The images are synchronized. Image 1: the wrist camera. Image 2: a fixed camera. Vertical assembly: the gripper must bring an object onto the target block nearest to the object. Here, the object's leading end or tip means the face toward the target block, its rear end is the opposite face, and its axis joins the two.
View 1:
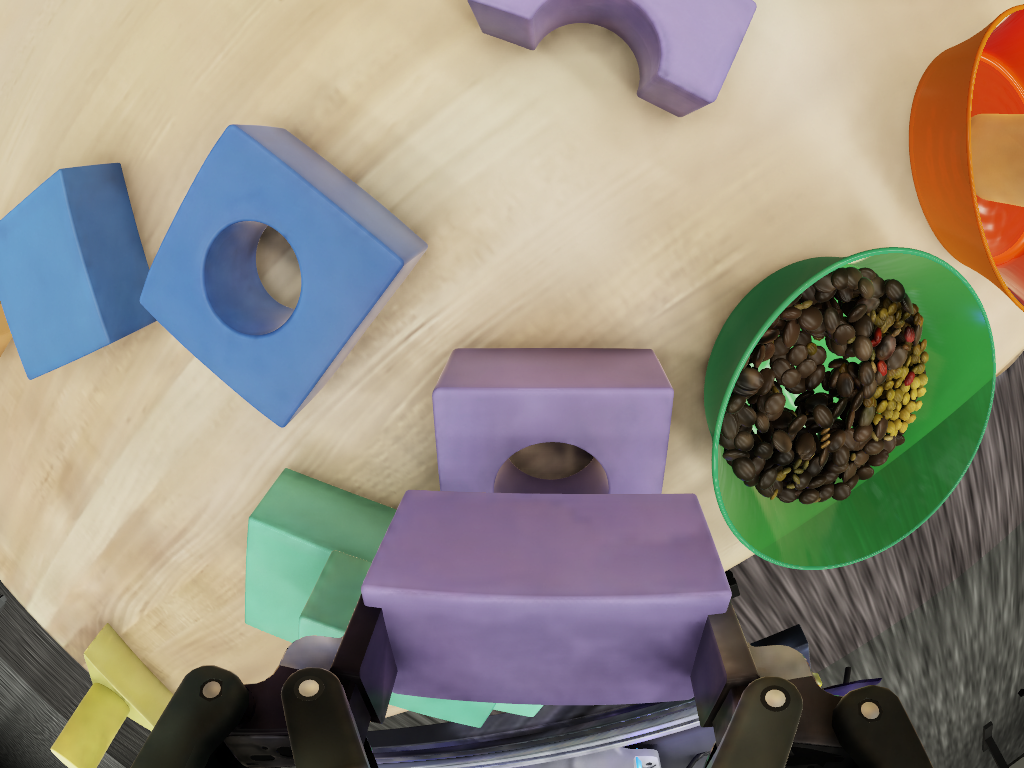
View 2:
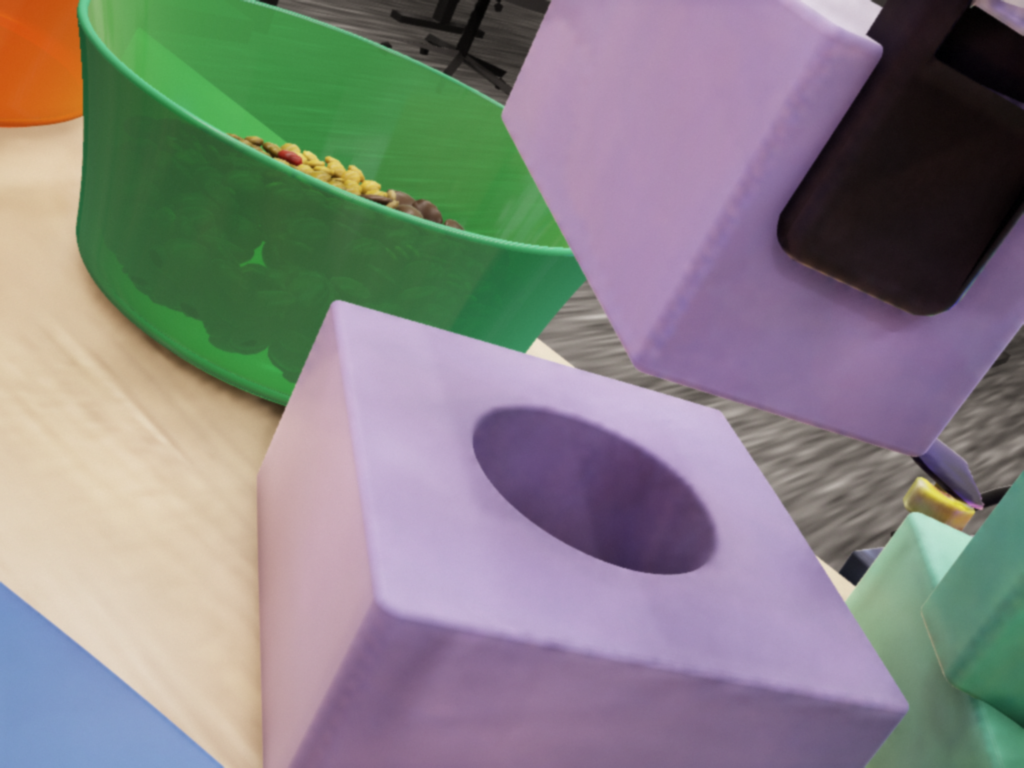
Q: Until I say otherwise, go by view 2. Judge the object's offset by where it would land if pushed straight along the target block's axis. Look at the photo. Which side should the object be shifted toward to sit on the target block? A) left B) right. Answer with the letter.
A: B
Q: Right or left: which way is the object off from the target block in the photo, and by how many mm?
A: Left, 4.3 mm
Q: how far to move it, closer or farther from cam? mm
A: farther, 3.4 mm
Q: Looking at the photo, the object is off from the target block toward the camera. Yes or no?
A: Yes
